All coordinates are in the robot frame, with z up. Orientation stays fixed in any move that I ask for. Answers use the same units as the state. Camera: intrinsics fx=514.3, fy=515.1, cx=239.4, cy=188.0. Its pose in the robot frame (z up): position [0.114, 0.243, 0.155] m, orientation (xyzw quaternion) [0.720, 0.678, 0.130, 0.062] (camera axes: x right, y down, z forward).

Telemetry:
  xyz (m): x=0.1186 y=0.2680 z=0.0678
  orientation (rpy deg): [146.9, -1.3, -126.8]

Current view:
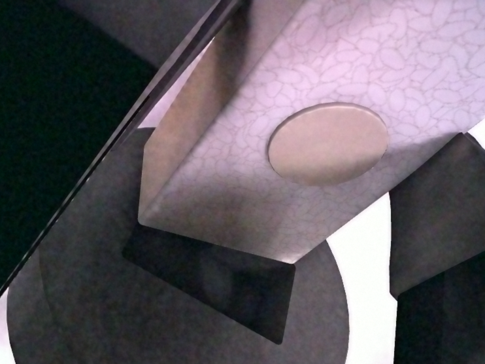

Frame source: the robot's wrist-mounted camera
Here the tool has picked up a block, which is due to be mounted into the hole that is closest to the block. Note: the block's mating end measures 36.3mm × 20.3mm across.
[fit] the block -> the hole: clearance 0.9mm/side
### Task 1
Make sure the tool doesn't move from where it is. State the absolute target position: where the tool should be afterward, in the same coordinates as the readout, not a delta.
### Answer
x=0.1186 y=0.2680 z=0.0678
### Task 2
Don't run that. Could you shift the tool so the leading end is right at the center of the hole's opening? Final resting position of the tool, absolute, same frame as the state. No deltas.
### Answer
x=0.1294 y=0.2669 z=0.0717
